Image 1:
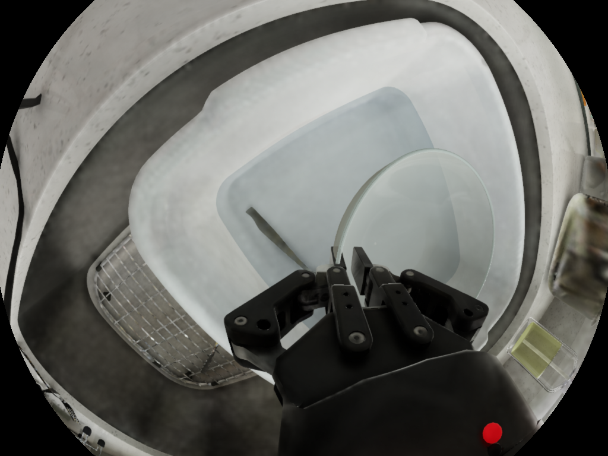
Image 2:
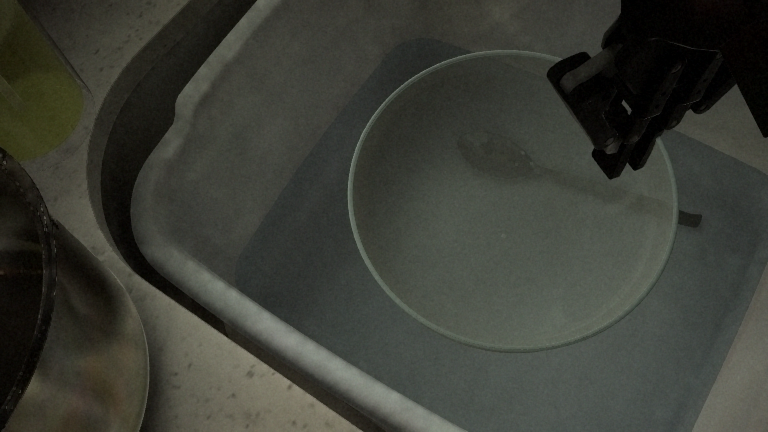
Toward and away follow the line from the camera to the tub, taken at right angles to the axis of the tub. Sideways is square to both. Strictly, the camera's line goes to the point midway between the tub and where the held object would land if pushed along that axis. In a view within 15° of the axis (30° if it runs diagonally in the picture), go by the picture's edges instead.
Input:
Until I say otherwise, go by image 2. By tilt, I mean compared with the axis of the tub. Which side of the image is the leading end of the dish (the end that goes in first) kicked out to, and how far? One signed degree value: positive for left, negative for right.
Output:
4°
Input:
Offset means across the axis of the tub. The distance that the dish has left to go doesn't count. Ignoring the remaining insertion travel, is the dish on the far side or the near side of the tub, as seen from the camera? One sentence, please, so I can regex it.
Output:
It is on the near side.
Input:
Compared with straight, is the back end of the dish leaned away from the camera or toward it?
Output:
Toward the camera
